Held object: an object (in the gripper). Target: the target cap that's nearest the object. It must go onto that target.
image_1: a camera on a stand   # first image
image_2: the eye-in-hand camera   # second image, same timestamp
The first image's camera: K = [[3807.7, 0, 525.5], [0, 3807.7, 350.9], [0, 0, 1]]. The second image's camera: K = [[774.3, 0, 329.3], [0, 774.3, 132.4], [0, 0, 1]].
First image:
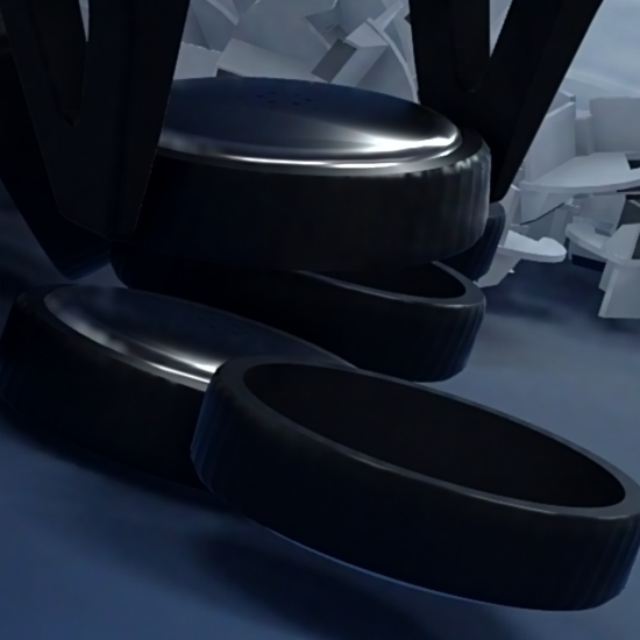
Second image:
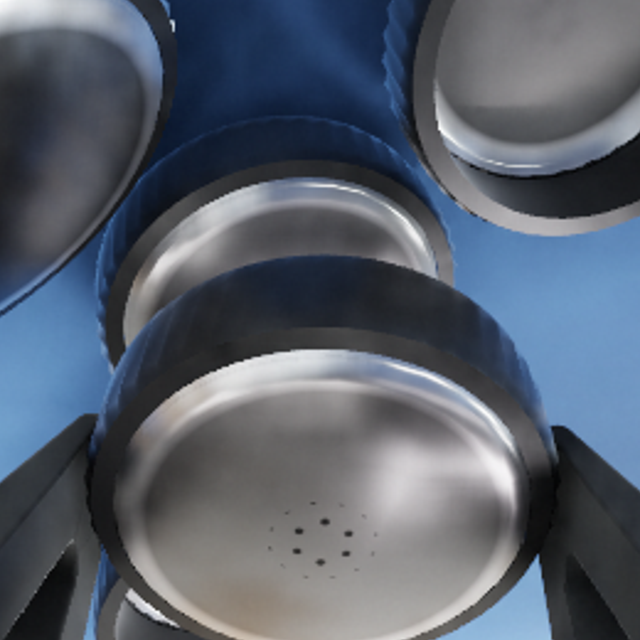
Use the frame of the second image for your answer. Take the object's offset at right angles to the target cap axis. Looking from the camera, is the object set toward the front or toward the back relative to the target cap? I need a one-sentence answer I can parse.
It is set toward the back.
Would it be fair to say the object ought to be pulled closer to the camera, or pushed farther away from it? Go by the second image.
pulled
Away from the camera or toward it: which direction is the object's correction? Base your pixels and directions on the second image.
Toward the camera.
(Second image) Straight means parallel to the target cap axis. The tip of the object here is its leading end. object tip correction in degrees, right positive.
-13
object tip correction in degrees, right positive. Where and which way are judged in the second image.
-13
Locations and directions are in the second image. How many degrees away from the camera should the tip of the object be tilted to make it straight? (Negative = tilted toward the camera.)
-6°
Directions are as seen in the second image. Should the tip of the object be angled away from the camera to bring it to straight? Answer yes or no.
no
